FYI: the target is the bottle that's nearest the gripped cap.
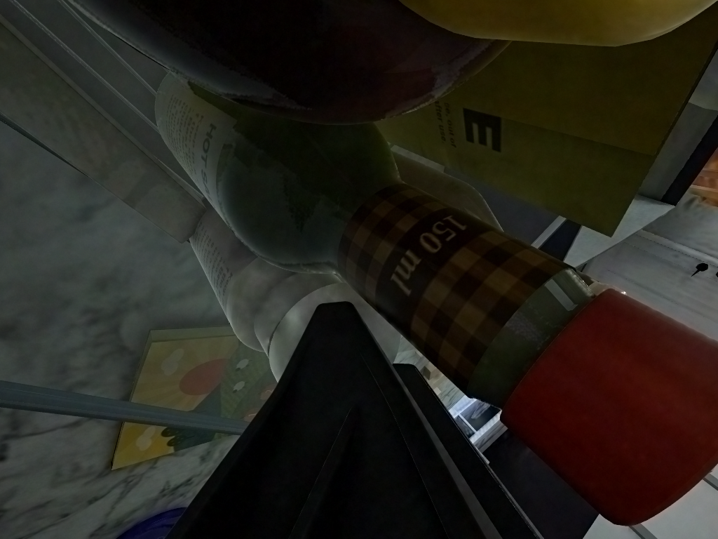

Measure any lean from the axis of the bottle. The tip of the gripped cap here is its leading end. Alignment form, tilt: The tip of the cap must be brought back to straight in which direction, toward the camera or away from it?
The tip must be brought back 9.4° toward the camera.

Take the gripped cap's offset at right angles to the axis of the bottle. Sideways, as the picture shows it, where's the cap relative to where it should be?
Too far right
